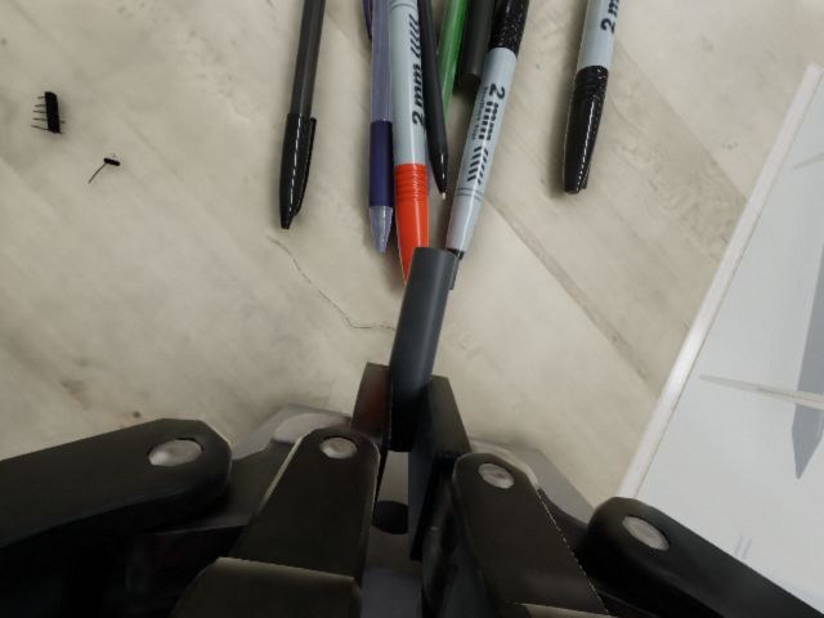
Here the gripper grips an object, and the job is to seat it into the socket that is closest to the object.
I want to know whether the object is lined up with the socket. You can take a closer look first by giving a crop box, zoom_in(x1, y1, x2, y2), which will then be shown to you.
zoom_in(220, 220, 570, 570)
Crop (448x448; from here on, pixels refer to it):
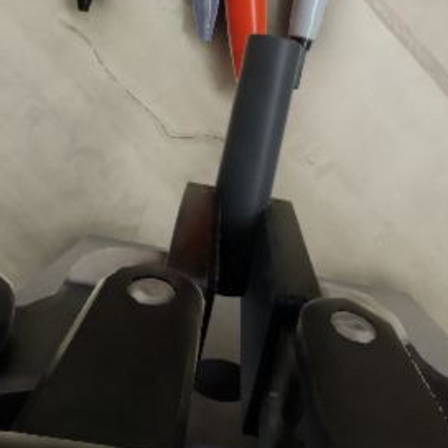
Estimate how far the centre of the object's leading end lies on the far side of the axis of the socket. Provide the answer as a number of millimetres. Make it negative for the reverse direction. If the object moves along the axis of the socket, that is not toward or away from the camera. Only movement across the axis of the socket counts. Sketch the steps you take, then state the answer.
Leading end at [222, 284], socket at [220, 378]
Gap along the axis ≈ 15.3 mm
Pushed straight in, it lands at [208, 359]
Its miss has a component of 15.7 px to the far side
Scale that way ≈ 3.07 px/mm
Offset = 15.7 / 3.07 = 5.1 mm
=> 5.1
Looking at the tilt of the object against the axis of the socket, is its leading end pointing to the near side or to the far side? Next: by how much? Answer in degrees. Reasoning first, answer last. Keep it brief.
If it were straight, the object would be seen about 68° from end-on
It's seen about 69° from end-on
Its tail end leans 69 - 68 = 1° to the far side, so its leading end points to the near side
=> 1° to the near side
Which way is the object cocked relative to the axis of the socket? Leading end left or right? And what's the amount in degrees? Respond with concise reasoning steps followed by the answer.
Leading end at [222, 284]
50 mm back along its center line: [275, 39]
If it were straight, that would be at [269, 37]
The difference has a component of 5.8 px right
At about 5.04 px/mm, that's 5.8 / 5.04 = 1.2 mm
Its tail end leans asin(1.2 / 50) = 1° that way, so its leading end points left
=> 1° left
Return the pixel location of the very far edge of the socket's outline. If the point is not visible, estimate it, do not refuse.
[223, 359]
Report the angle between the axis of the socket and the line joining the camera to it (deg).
58
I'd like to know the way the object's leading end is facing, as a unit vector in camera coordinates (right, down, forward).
[-0.21, 0.98, 0.00]
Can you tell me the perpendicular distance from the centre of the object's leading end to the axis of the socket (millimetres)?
5.9
